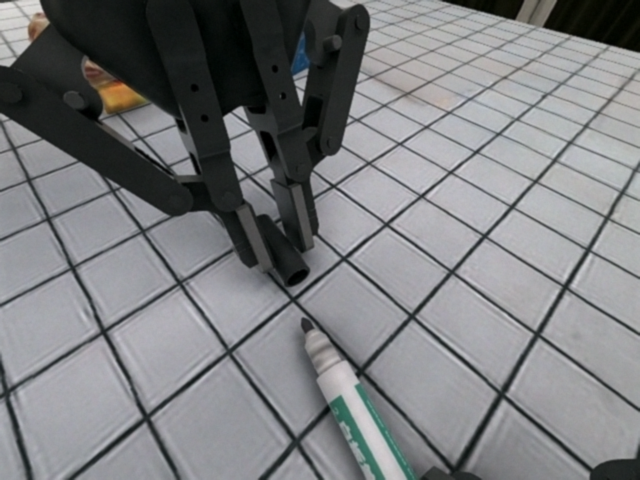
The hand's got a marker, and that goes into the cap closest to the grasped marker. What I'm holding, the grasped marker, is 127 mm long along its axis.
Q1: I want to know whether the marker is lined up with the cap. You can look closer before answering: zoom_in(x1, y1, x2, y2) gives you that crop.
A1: zoom_in(210, 260, 380, 430)
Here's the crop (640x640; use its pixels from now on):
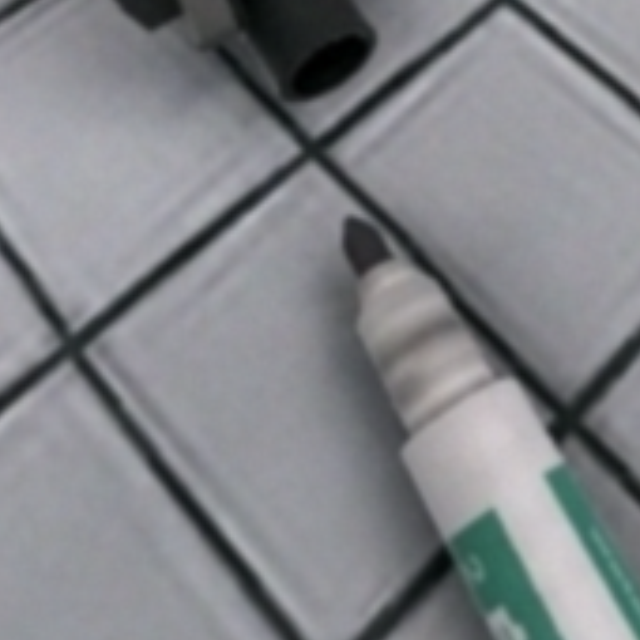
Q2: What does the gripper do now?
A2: Swing the marker's back end 3° right, pivoting on its leading end. Shift the marker 9 mm right and 3 mm farther from the camera. Then guide it straight in.
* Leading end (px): x=348, y=217
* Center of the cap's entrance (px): x=330, y=65
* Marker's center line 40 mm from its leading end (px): x=527, y=540
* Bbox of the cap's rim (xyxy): [291, 34, 367, 95]
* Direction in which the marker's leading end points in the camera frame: [-0.50, -0.71, 0.50]
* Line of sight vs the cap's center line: 64°
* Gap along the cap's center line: 20 mm
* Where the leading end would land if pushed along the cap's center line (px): x=270, y=95
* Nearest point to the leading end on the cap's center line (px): x=410, y=181
